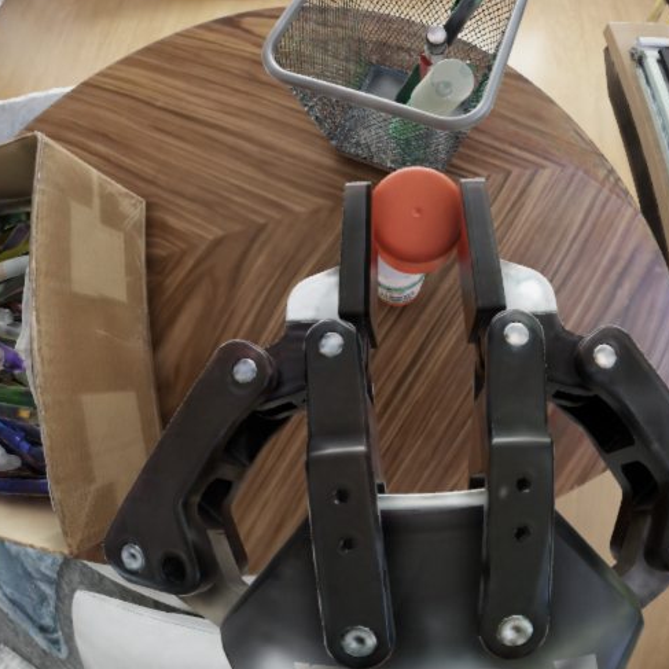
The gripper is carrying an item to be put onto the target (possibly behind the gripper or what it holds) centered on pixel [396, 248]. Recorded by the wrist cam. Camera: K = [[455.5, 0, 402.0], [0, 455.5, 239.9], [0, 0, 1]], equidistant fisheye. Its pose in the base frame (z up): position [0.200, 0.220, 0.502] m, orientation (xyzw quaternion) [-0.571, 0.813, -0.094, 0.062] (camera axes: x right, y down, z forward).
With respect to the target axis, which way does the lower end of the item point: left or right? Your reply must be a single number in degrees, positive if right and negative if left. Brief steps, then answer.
Lower end at (415, 231)
20 mm back along its center line: (416, 213)
If it were straight, that would be at (417, 212)
The difference has a component of 0.7 px left
At about 3.87 px/mm, that's 0.7 / 3.87 = 0.2 mm
Its back end leans asin(0.2 / 20) = 1° that way, so its lower end points right
So: 1
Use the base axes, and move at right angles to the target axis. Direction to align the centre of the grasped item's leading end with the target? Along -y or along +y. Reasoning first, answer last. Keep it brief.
Move right ≈ -5.8 mm, along [-0.34, -0.94, 0.00]
Move down in the image ≈ -0.9 mm, along [-0.94, 0.34, 0.00]
y: -5.8 × -0.94 + -0.9 × 0.34 = 5.1 mm
So: +y
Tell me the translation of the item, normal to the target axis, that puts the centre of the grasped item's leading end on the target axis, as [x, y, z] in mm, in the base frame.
[2.8, 5.1, 0.0]
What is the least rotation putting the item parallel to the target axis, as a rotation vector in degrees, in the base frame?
[1, 1, 0]
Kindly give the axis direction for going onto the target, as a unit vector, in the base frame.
[0.00, 0.00, -1.00]
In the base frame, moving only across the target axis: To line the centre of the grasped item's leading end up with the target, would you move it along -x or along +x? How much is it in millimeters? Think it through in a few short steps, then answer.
Move right ≈ -5.8 mm, along [-0.34, -0.94, 0.00]
Move down in the image ≈ -0.9 mm, along [-0.94, 0.34, 0.00]
x: -5.8 × -0.34 + -0.9 × -0.94 = 2.8 mm
So: 2.8 mm +x
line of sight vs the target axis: 12°
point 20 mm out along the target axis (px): (396, 235)
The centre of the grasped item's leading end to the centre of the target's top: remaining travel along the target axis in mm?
Hard to tell when looking along the axis: probably 21 to 39 mm. A look from the side would help.
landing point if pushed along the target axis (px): (412, 251)
